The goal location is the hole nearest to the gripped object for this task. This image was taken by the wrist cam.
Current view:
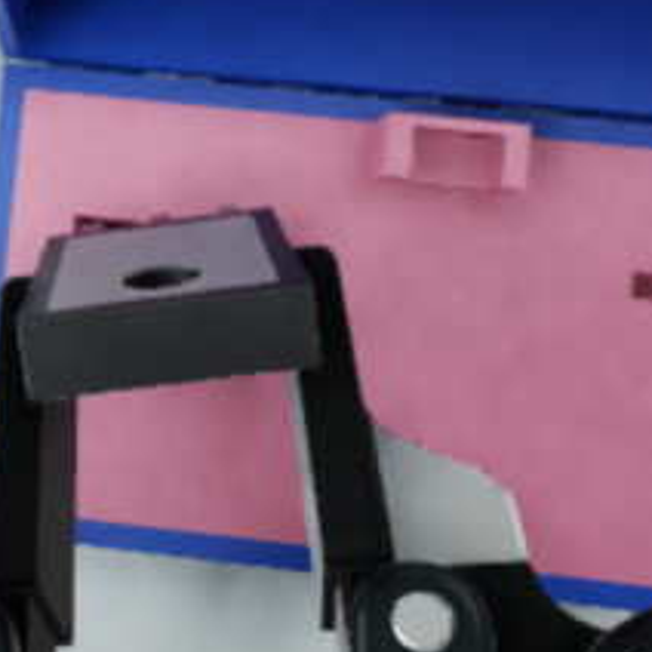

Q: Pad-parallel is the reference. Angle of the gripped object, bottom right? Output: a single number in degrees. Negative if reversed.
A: -3
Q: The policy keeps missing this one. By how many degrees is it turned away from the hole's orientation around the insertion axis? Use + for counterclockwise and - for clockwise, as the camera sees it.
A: 14°
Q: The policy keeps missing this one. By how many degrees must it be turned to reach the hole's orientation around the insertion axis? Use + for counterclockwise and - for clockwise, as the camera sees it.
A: -14°
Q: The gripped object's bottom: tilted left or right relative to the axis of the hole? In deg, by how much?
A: Left, 1°
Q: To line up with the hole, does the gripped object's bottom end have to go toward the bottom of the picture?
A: Yes
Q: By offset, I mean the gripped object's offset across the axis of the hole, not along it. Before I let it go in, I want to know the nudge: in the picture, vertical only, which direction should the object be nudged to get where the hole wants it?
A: Down
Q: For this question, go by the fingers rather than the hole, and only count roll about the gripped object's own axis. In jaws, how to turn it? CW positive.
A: +2°
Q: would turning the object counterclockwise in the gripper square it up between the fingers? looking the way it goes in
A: no
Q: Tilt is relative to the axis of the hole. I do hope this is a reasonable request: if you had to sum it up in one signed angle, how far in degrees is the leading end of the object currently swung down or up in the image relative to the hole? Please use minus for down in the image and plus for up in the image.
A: +16°
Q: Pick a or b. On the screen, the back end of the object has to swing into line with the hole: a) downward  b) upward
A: b
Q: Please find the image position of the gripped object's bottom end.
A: (160, 217)
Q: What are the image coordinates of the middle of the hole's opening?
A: (153, 234)
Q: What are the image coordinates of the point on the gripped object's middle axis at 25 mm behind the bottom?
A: (163, 264)
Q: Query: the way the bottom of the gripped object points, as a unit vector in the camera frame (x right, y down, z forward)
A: [0.03, -0.20, 0.98]
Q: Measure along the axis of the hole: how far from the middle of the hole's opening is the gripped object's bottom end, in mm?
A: Unclear when looking along the axis: about 0 to 10 mm. A side view would settle it.
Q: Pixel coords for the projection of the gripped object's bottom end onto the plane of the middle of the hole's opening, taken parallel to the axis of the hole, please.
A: (160, 218)
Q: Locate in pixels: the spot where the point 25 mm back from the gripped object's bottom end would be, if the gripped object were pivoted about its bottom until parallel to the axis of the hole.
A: (160, 210)
